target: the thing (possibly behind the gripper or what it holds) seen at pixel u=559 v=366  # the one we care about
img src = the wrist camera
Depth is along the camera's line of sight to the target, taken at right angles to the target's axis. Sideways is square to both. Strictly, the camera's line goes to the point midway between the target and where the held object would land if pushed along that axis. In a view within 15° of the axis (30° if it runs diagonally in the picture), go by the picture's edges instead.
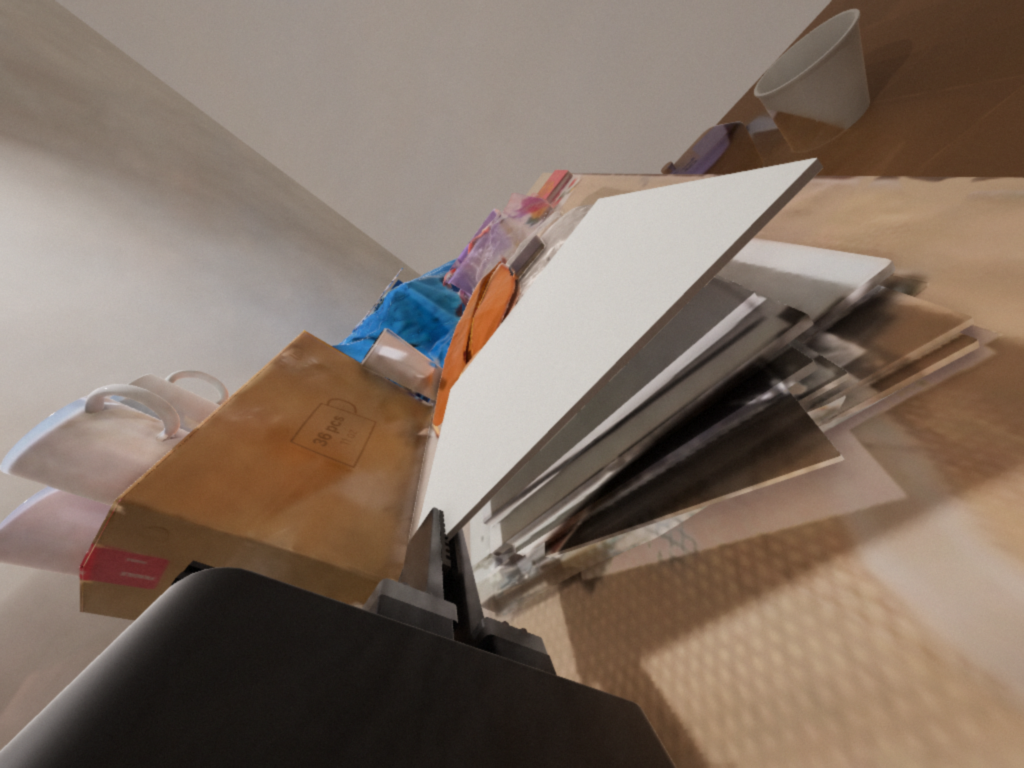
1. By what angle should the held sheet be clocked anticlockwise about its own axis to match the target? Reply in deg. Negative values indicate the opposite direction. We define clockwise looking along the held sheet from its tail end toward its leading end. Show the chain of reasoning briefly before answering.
Across its leading end, its midline runs from (440, 451) to (657, 193)
Matched to the target, that would run from (440, 449) to (659, 192)
So it's rolled about 1° anticlockwise
Answer: -1

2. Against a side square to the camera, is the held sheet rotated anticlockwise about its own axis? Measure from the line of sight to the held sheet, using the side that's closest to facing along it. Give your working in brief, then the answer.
Across its leading end, its midline runs from (440, 451) to (657, 193)
Square to the camera, that would run from (437, 471) to (635, 199)
So it's rolled about 13° clockwise
Answer: No

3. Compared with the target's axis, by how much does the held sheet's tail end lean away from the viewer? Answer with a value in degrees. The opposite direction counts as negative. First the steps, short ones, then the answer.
Leading end at (529, 344)
10 mm back along its center line: (517, 336)
If it were straight, that would be at (518, 336)
The difference has a component of 0.6 px away from the viewer
At about 0.56 px/mm, that's 0.6 / 0.56 = 1.1 mm
Its tail end leans asin(1.1 / 10) = 6° that way, so its leading end points toward the viewer
Answer: 6

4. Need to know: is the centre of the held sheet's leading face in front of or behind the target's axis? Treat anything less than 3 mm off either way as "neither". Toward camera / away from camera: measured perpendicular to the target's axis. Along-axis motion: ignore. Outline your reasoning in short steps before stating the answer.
Leading end at (529, 344), target at (559, 366)
Gap along the axis ≈ 47.2 mm
Pushed straight on, it lands at (577, 382)
Its miss has a component of 24.3 px toward the viewer
Scale that way ≈ 0.7 px/mm
Offset = 24.3 / 0.7 = 34.7 mm
Answer: In front
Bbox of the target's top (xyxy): [476, 242, 755, 526]
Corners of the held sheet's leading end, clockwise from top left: (601, 201), (824, 167), (412, 577), (453, 390)
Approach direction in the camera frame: [0.75, 0.51, 0.42]
